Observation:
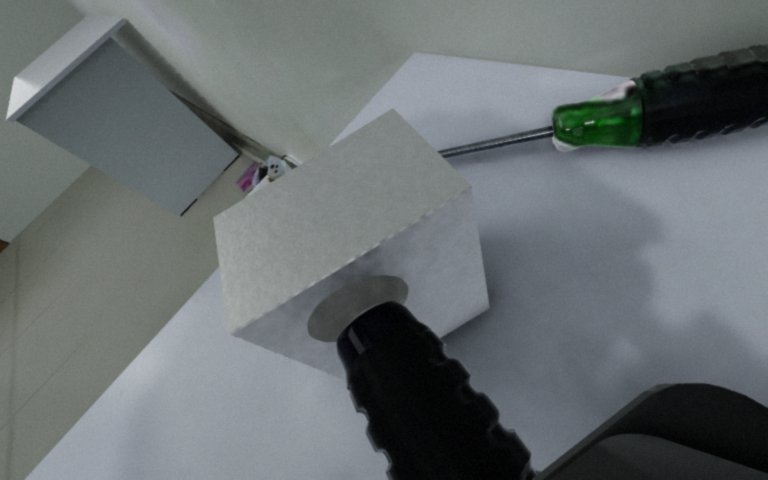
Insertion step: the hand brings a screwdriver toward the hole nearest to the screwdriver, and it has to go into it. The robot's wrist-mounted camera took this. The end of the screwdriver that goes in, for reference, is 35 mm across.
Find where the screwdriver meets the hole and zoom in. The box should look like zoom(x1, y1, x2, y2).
zoom(220, 170, 530, 480)
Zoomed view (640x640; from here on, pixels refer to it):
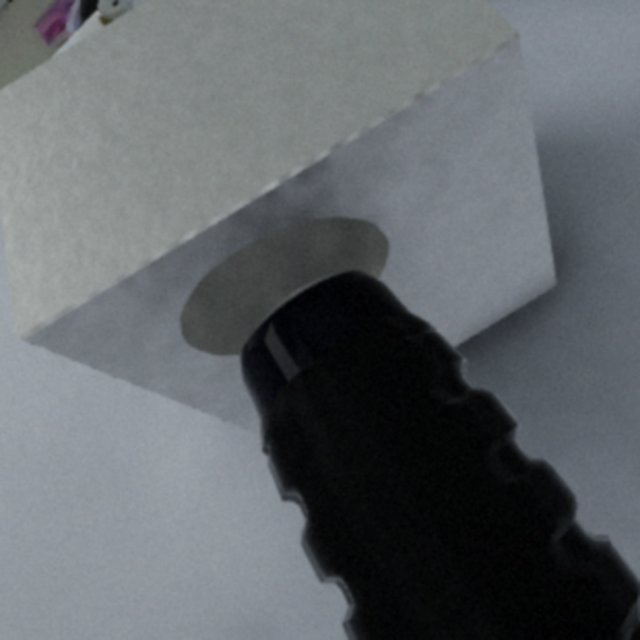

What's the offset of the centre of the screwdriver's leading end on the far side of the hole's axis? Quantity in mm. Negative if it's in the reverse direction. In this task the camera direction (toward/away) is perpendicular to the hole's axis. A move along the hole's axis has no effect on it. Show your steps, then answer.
Leading end at x=298, y=306, hole at x=290, y=291
Gap along the axis ≈ 5.0 mm
Pushed straight in, it lands at x=287, y=281
Its miss has a component of 9.8 px closer to the camera
Scale that way ≈ 2.79 px/mm
Offset = 9.8 / 2.79 = 3.5 mm
Answer: -3.5

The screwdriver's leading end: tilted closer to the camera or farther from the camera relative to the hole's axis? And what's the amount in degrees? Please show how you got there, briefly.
If it were straight, the screwdriver would be seen about 63° from end-on
It's seen about 70° from end-on
Its tail end leans 70 - 63 = 7° farther from the camera, so its leading end points closer to the camera
Answer: closer, 7°

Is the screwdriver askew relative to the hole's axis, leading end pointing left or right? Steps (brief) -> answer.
Leading end at x=298, y=306
30 mm back along its center line: x=406, y=472
If it were straight, that would be at x=379, y=485
The difference has a component of 30.9 px right
At about 7.14 px/mm, that's 30.9 / 7.14 = 4.3 mm
Its tail end leans asin(4.3 / 30) = 8° that way, so its leading end points left
Answer: left
